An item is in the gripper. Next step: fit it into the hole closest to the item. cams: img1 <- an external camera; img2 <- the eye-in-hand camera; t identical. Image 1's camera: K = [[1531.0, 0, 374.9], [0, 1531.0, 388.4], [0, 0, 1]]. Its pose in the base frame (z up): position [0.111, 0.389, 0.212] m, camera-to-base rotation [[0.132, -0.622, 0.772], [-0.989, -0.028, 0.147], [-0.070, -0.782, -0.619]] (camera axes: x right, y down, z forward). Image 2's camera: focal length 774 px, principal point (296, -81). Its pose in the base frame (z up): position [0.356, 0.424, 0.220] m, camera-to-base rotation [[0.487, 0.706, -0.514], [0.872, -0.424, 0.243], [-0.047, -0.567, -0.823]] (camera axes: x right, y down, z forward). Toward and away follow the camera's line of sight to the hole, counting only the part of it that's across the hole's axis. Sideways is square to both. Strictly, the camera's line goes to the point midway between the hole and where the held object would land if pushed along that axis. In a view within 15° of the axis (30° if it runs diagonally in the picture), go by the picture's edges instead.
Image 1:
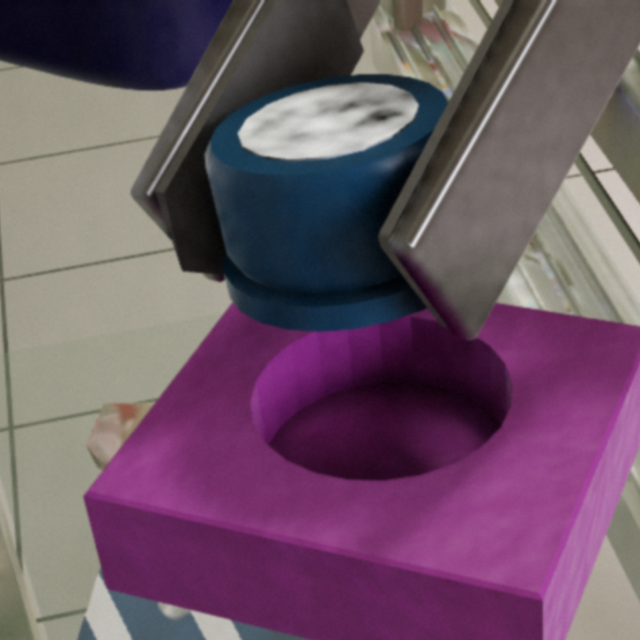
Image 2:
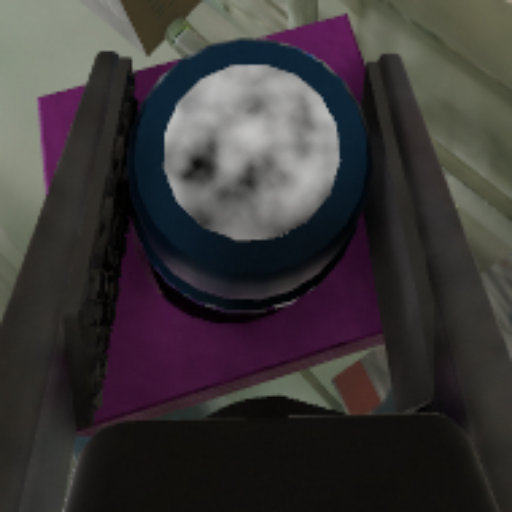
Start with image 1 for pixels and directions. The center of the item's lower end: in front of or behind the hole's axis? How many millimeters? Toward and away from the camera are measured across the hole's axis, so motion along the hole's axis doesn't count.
behind, 4.9 mm

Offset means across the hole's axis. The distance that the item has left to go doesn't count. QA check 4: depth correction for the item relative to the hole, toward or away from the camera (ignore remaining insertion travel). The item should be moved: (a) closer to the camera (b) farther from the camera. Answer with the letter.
a

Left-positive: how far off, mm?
2.3 mm

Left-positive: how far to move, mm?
-2.3 mm
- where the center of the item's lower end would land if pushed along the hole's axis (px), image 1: (366, 376)
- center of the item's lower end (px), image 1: (355, 263)
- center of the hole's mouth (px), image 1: (381, 392)
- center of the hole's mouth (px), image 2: (235, 207)
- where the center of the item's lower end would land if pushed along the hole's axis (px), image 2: (257, 218)
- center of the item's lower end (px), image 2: (247, 187)
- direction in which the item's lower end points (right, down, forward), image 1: [0.16, 0.83, 0.53]

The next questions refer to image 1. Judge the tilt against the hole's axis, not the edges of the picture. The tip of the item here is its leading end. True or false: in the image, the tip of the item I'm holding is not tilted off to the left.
True
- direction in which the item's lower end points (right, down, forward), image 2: [-0.09, 0.54, 0.83]
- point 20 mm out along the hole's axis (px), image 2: (223, 180)

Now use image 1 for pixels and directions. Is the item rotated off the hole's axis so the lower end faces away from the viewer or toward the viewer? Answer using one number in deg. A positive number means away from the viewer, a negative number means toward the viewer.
-6

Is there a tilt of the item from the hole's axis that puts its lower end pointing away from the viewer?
no
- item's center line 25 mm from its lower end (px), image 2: (252, 147)
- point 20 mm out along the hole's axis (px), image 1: (372, 295)

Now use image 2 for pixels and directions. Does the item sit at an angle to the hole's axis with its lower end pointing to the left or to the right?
left

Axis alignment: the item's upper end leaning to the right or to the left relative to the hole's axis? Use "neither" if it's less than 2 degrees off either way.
right
